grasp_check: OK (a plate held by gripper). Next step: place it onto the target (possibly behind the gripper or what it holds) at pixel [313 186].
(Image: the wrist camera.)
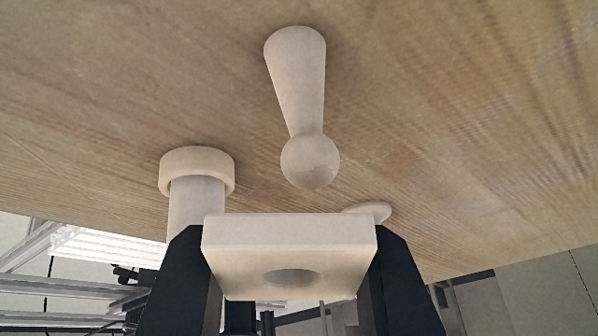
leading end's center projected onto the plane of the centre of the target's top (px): [284, 189]
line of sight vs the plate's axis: 68 degrees
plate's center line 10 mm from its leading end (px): [290, 278]
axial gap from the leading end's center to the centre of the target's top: 19 mm
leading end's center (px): [290, 245]

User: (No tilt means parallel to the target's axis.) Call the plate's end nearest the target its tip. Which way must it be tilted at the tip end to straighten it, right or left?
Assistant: left

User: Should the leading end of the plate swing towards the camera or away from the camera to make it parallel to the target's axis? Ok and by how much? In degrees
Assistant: towards, 5 degrees

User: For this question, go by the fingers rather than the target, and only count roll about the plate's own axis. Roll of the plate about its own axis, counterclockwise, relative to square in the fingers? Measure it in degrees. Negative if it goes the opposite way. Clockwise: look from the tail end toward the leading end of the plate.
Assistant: 1
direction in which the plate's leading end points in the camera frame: [-0.02, -0.83, 0.55]
